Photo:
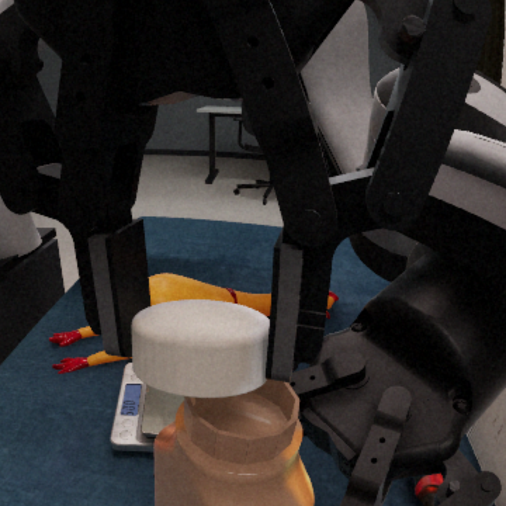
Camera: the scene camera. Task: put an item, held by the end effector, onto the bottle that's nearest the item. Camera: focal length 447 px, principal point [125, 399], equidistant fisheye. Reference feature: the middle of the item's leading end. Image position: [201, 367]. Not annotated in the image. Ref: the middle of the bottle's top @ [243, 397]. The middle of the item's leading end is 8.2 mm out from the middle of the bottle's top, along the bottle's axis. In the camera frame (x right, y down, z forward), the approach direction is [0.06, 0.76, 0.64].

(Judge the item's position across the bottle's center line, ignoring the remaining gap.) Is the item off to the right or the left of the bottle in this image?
The left
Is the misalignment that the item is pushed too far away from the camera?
Yes
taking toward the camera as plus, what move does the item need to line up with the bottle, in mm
+2 mm
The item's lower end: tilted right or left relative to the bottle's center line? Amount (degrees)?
right, 1°
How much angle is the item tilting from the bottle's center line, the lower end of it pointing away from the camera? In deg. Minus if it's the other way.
-13
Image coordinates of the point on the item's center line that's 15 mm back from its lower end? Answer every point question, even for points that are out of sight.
[202, 318]
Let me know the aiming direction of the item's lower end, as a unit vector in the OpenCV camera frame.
[0.03, 0.89, 0.46]
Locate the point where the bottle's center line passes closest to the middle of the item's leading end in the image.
[245, 375]
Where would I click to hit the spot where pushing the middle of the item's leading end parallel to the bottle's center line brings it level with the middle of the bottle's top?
[199, 388]
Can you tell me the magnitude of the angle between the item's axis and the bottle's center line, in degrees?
13°
